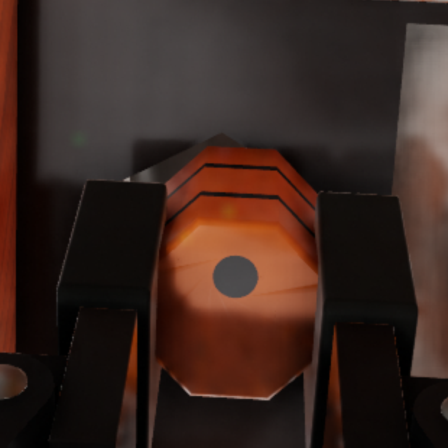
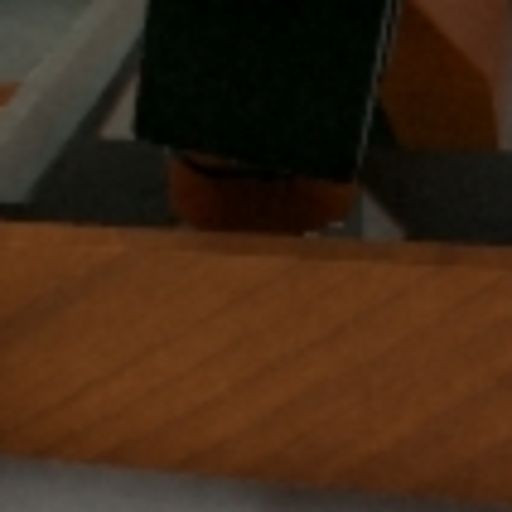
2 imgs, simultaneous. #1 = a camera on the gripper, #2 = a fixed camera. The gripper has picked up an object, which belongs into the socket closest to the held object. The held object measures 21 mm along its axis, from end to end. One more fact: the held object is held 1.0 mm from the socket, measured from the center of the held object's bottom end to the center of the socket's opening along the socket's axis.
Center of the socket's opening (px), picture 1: (216, 238)
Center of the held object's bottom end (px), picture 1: (238, 223)
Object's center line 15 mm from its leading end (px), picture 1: (235, 283)
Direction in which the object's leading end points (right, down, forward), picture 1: [0.05, -0.26, 0.96]
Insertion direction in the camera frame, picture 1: [0.06, -0.27, 0.96]
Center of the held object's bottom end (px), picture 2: (265, 204)
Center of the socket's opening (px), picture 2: (285, 226)
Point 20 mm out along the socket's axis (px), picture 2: (271, 7)
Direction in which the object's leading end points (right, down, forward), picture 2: [0.12, 0.94, 0.33]
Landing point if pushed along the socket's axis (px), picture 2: (266, 215)
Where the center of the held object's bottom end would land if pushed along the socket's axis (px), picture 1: (238, 219)
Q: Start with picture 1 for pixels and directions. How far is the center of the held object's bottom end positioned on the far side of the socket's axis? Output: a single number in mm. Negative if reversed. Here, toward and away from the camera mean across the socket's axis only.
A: -2.1
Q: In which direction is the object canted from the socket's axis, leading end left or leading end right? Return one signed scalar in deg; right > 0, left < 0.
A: -1
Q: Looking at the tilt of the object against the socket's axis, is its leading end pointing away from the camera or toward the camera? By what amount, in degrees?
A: 0 degrees
